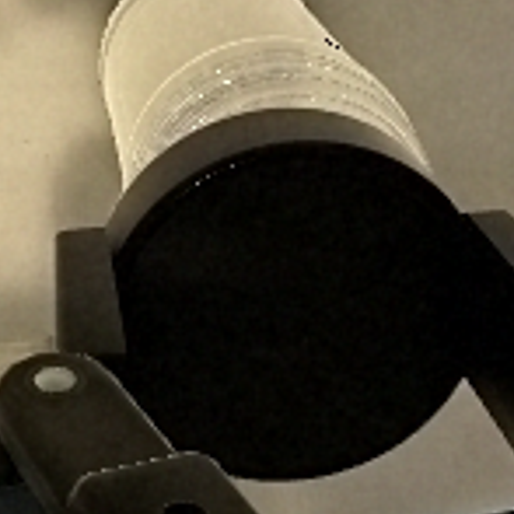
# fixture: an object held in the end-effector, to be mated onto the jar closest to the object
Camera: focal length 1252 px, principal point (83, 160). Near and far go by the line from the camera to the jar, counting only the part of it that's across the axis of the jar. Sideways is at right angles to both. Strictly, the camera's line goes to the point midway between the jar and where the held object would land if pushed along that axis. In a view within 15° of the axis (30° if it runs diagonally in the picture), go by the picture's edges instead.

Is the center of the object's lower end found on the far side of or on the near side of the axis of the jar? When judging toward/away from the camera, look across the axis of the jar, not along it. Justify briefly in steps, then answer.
Leading end at (275, 277), jar at (296, 235)
Gap along the axis ≈ 15.0 mm
Pushed straight on, it lands at (257, 234)
Its miss has a component of 17.0 px to the near side
Scale that way ≈ 6.12 px/mm
Offset = 17.0 / 6.12 = 2.8 mm
Answer: Near side

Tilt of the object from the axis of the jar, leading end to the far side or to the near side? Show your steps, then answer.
If it were straight, the object would be seen about 27° from end-on
It's seen about 30° from end-on
Its back end leans 30 - 27 = 3° to the far side, so its leading end points to the near side
Answer: Near side

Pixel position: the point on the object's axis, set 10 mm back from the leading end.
(290, 313)

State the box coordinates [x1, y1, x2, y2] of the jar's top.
[151, 97, 439, 363]

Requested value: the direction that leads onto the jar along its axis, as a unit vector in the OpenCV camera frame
[-0.04, -0.34, 0.94]
